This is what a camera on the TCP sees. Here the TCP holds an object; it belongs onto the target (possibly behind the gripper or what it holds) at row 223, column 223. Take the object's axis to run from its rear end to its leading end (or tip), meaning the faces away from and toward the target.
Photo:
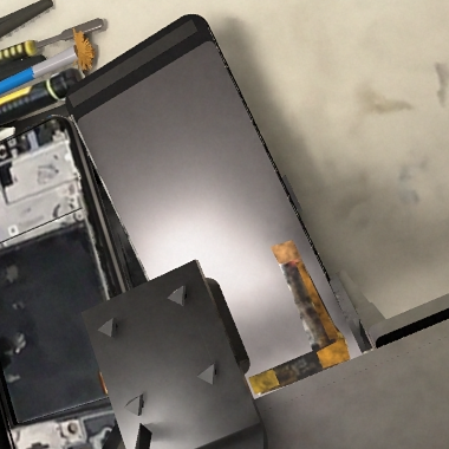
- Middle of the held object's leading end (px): (207, 221)
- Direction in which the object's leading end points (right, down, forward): [0.21, -0.08, 0.97]
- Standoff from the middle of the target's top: 10.7 mm
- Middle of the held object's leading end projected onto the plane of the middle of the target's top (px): (216, 222)
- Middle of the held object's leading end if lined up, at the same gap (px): (215, 222)

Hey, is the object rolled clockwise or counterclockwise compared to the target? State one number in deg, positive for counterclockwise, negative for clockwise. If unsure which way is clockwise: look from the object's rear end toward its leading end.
-1

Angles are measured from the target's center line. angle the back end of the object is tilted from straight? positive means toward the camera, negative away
+3°

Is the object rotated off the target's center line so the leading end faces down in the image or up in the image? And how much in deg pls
Up, 5 degrees

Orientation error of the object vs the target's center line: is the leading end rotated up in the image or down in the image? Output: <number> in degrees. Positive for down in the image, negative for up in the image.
-5

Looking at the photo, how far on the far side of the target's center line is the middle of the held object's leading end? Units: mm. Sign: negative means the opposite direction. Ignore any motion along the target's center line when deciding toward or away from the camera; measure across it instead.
+3.6
